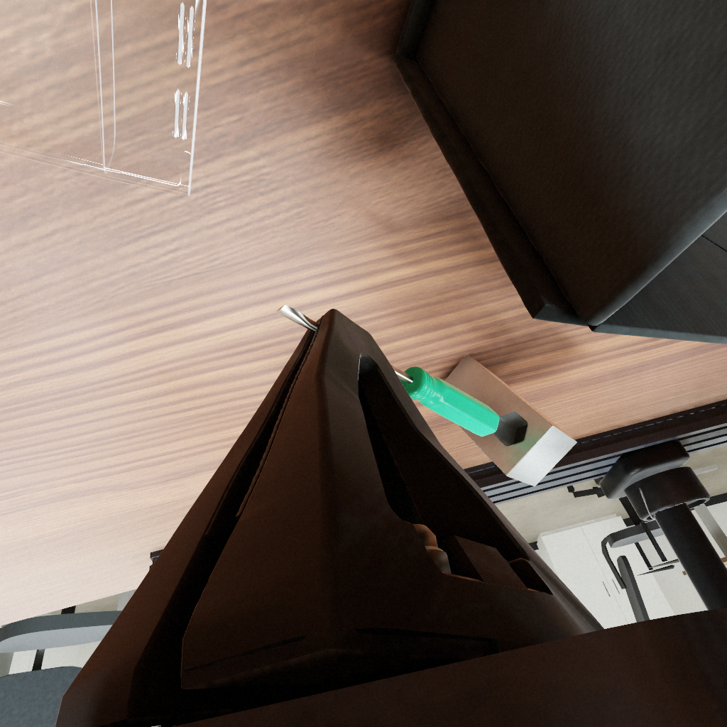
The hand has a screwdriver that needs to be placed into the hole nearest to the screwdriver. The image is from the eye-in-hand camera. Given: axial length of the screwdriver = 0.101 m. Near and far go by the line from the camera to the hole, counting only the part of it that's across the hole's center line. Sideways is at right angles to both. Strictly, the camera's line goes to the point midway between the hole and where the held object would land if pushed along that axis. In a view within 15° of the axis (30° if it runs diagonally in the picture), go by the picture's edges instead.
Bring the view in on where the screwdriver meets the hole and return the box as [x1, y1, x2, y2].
[440, 370, 560, 490]
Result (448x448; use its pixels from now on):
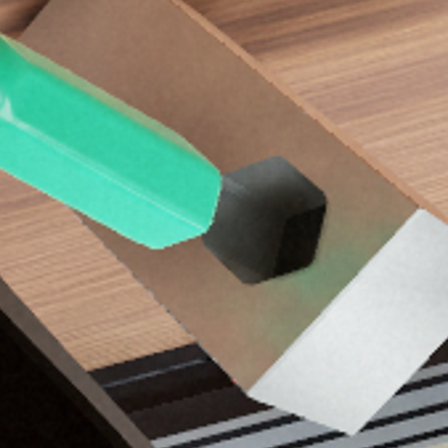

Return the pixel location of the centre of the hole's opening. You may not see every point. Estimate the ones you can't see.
(263, 219)

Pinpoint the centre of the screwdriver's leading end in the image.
(179, 199)

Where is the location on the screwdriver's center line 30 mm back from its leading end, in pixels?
(27, 115)

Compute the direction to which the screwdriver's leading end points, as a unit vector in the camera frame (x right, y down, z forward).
[0.65, 0.35, 0.68]

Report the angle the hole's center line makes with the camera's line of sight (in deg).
26.3 degrees

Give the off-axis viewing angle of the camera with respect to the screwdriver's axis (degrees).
29.2 degrees

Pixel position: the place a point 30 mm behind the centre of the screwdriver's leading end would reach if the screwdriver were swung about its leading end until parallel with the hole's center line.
(27, 118)

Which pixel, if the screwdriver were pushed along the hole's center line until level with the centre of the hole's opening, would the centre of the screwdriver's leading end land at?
(239, 231)

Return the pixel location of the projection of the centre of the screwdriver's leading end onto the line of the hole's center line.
(204, 187)

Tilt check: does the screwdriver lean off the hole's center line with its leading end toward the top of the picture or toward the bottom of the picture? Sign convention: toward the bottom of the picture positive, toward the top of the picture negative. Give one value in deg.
0.5

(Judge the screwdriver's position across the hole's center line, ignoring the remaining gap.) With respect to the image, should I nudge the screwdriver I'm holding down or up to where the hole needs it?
up

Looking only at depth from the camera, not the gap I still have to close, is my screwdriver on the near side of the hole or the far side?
It's on the far side.

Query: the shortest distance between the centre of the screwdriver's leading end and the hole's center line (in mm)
3 mm
